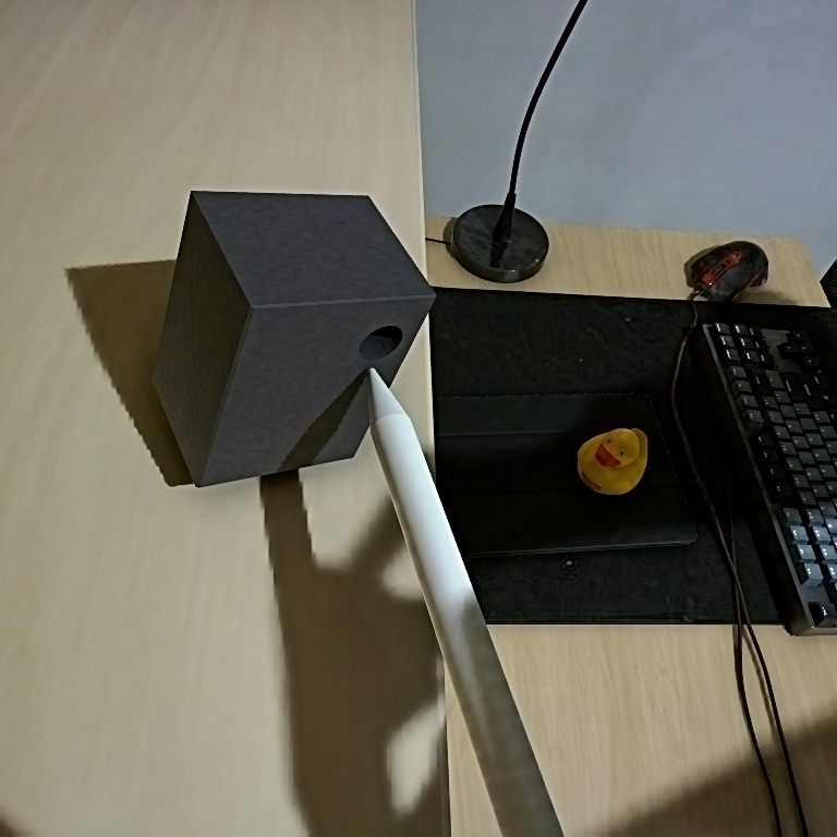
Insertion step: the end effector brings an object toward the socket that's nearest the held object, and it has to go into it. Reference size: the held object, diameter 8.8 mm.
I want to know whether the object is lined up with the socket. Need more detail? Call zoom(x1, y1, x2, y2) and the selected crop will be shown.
zoom(300, 290, 480, 470)
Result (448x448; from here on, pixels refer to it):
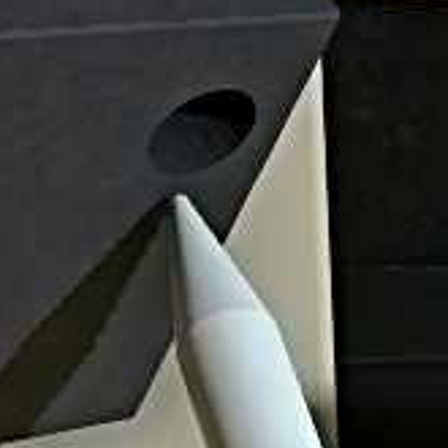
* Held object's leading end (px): (176, 198)
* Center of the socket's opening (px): (202, 133)
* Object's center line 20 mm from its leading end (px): (236, 370)
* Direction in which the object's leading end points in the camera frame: [-0.29, -0.75, 0.59]
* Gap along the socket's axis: 1 mm
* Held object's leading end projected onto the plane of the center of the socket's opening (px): (171, 190)
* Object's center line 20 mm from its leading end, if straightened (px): (278, 370)
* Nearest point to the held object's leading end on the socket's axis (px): (207, 141)
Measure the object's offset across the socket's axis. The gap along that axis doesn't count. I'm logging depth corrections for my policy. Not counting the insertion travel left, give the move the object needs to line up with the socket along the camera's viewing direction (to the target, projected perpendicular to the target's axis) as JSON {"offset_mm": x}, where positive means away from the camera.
{"offset_mm": -5}
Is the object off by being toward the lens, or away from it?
Away from the lens, 5 mm.
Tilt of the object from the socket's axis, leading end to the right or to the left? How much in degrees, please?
Right, 8.5°
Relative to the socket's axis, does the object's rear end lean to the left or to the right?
Left
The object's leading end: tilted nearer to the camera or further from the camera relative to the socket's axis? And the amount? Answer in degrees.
Further, 8.9°
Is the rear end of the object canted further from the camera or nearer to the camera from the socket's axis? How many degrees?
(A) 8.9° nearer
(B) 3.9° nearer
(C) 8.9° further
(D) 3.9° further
A
